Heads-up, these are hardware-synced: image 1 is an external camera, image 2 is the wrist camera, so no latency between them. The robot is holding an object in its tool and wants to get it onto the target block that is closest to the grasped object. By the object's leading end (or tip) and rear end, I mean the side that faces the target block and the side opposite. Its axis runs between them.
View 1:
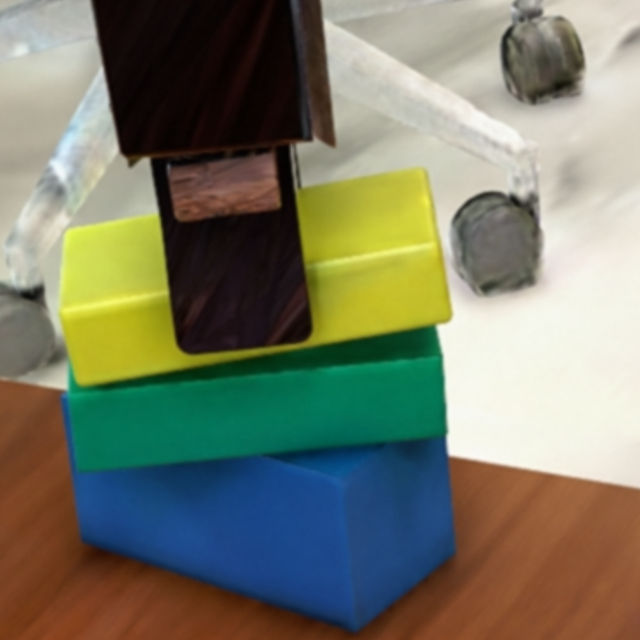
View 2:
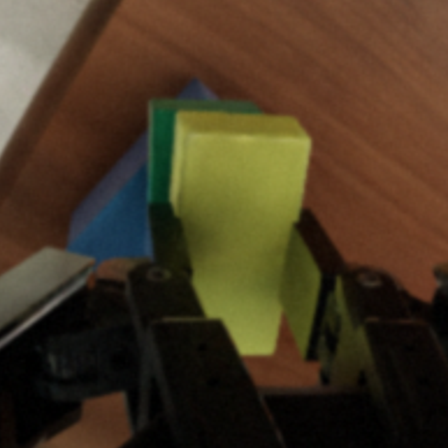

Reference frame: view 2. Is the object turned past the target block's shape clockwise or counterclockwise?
clockwise
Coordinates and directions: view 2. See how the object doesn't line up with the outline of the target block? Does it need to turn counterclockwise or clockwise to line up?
counterclockwise
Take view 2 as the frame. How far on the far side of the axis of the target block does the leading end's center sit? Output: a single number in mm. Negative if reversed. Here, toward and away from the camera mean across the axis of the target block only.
-0.5
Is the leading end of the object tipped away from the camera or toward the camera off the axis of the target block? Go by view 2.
Toward
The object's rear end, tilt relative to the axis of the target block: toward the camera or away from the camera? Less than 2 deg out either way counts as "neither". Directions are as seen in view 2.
Away
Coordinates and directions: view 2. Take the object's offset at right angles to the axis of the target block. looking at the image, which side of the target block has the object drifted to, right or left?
right
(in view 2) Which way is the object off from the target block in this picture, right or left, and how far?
Right, 5.1 mm
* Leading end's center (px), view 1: (262, 316)
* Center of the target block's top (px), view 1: (250, 335)
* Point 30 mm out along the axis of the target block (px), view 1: (232, 168)
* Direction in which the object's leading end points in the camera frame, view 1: [0.21, 0.88, 0.43]
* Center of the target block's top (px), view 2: (203, 224)
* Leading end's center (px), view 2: (224, 225)
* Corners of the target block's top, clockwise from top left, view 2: (151, 109), (265, 112), (246, 324), (145, 324)
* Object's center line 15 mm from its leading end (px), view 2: (233, 255)
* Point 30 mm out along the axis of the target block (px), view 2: (217, 276)
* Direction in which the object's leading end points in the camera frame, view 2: [0.01, -0.46, 0.89]
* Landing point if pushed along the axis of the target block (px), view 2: (221, 216)
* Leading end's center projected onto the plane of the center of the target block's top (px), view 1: (265, 347)
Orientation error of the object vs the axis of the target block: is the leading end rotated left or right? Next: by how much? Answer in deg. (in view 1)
Right, 5.3 deg
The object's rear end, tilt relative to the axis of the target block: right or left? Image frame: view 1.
Left
